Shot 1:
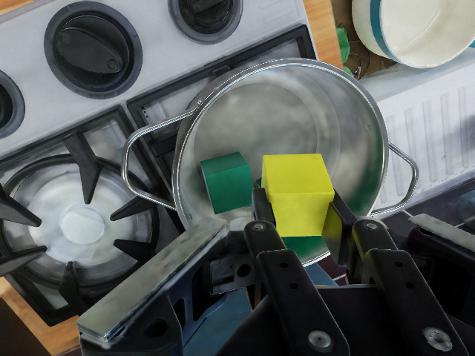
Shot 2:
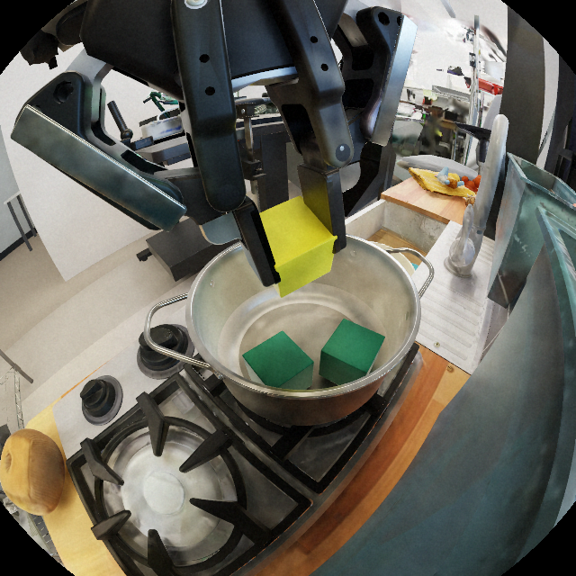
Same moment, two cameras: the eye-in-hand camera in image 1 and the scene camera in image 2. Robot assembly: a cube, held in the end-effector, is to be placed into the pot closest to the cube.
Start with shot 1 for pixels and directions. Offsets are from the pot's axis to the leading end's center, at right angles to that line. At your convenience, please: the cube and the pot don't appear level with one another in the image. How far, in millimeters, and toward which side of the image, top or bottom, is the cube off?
Toward the top, 5.6 mm
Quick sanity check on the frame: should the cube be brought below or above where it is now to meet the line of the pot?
Below
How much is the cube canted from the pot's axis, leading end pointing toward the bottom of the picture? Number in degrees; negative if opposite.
-19
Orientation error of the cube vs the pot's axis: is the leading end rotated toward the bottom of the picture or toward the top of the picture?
Up
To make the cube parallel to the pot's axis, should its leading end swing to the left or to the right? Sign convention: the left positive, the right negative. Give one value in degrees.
10
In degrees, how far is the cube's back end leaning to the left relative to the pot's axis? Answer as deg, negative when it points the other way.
10
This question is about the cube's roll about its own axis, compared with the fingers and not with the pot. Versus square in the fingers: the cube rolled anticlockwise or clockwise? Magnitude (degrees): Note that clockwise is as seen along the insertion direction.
1° anticlockwise
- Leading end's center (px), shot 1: (289, 175)
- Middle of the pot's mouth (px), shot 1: (286, 176)
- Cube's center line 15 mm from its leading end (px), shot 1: (293, 195)
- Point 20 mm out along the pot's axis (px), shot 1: (300, 190)
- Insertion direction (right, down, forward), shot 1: [-0.22, -0.37, 0.91]
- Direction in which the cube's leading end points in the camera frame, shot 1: [-0.03, -0.65, 0.76]
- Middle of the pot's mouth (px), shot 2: (302, 285)
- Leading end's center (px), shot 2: (291, 263)
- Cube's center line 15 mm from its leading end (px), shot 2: (290, 246)
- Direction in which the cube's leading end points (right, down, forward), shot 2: [0.05, 0.44, 0.90]
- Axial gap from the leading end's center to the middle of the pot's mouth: 12.4 mm
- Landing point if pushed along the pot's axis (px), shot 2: (292, 281)
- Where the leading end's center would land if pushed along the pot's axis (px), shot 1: (281, 168)
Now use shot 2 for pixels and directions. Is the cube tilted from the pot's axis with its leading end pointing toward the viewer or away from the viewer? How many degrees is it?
21° away
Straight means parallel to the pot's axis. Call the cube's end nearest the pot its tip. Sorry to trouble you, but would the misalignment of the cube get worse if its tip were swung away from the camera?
Yes
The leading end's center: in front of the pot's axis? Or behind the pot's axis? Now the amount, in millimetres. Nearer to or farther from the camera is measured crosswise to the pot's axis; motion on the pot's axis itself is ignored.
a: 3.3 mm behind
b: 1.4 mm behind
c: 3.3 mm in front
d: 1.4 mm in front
a
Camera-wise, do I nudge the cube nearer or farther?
nearer
